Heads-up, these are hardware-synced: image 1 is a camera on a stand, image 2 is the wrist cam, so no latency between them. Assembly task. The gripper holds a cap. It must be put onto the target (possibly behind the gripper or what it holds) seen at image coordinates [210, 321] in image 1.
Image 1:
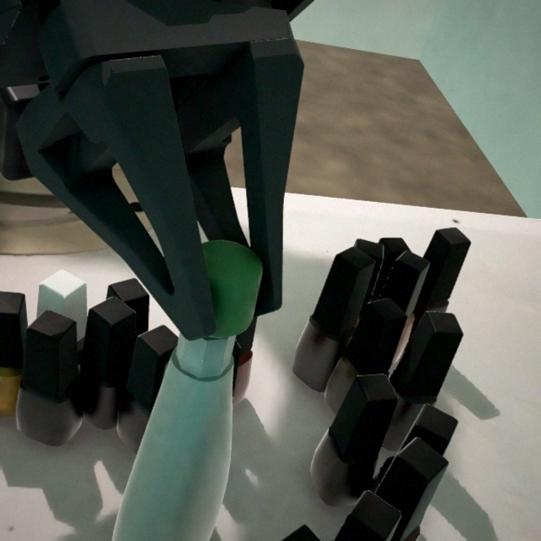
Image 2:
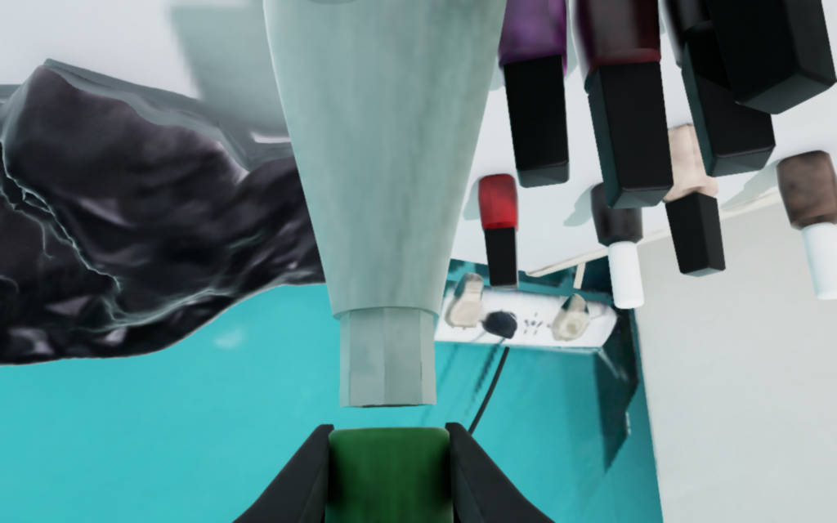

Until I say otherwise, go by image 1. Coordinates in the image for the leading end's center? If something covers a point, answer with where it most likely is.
(216, 315)

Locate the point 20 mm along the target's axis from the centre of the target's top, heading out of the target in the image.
(220, 273)

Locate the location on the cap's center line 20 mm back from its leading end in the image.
(224, 265)

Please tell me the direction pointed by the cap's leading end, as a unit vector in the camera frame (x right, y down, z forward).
[-0.17, 0.79, 0.59]

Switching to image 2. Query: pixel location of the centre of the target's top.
(387, 405)

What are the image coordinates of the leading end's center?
(389, 428)

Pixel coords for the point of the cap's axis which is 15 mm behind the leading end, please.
(389, 515)

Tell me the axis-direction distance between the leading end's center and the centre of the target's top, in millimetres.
4.0 mm

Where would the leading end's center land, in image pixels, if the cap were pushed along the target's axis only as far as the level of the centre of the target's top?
(388, 406)

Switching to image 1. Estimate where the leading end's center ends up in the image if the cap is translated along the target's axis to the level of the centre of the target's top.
(214, 324)

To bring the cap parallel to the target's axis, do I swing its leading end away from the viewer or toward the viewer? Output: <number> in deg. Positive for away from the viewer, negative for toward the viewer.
1

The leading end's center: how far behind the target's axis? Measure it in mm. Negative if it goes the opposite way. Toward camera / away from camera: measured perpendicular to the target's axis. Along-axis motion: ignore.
-1.3

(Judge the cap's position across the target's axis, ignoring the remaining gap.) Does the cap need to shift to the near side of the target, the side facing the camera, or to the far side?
far

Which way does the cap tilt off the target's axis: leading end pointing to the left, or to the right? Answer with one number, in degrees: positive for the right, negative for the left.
1
